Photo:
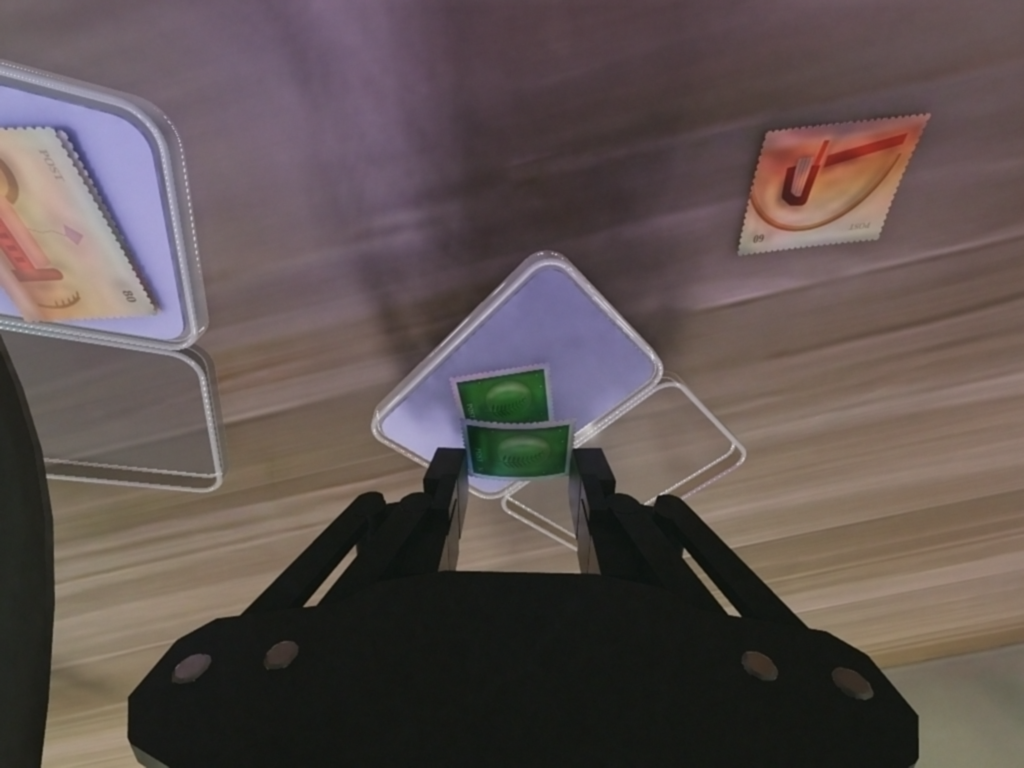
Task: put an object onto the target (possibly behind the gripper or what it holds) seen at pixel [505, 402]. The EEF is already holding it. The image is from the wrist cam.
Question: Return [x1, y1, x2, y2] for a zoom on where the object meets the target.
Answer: [400, 310, 610, 520]
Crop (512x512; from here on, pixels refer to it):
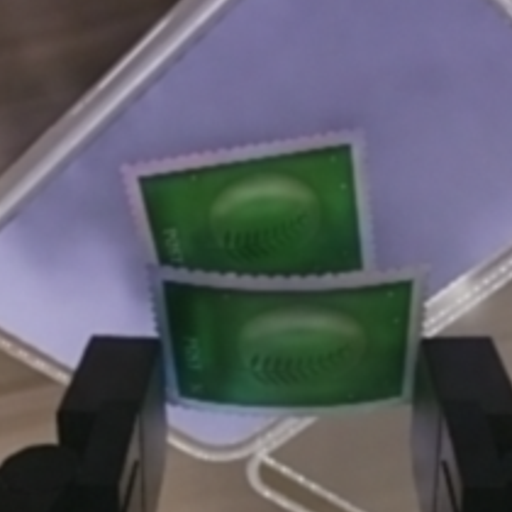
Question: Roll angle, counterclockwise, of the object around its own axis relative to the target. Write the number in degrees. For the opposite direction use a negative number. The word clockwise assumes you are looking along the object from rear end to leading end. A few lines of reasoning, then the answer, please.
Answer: Across its leading end, its midline runs from (156, 337) to (423, 335)
Matched to the target, that would run from (158, 344) to (423, 327)
So it's rolled about 5° clockwise
Answer: -5
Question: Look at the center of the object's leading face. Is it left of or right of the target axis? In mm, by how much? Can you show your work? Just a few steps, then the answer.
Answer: Leading end at (289, 336), target at (256, 225)
Gap along the axis ≈ 20.3 mm
Pushed straight on, it lands at (273, 223)
Its miss has a component of 17.0 px right
Scale that way ≈ 7.82 px/mm
Offset = 17.0 / 7.82 = 2.2 mm
Answer: 2.2 mm right
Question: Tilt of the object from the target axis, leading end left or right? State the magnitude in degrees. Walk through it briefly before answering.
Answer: Leading end at (289, 336)
10 mm back along its center line: (289, 410)
If it were straight, that would be at (299, 404)
The difference has a component of 10.8 px left
At about 9.52 px/mm, that's 10.8 / 9.52 = 1.1 mm
Its rear end leans asin(1.1 / 10) = 6° that way, so its leading end points right
Answer: 6° right
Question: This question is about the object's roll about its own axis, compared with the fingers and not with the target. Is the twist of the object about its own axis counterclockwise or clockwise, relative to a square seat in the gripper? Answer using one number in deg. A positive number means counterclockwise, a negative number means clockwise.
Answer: +1
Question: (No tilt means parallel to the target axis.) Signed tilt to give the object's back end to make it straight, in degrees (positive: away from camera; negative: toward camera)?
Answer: -6°
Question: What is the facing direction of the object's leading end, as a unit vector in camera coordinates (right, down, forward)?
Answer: [0.01, -0.68, 0.74]
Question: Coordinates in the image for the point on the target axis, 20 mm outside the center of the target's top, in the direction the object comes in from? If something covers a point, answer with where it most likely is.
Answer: (269, 336)
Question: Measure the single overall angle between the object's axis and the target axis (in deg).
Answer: 9
